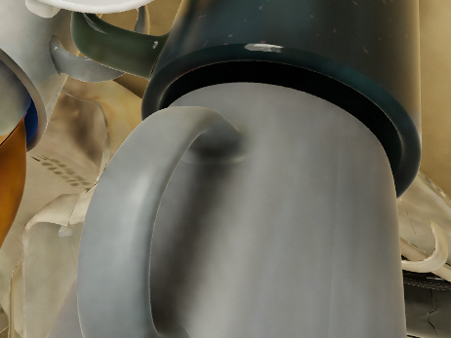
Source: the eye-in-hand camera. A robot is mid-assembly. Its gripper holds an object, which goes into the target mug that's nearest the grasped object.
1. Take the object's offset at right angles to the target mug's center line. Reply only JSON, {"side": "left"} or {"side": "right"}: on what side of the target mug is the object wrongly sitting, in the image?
{"side": "left"}

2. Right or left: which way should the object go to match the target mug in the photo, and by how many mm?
Right, 0.8 mm

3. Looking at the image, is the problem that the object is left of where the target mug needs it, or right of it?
It's left of it.

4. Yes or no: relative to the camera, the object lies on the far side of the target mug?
No
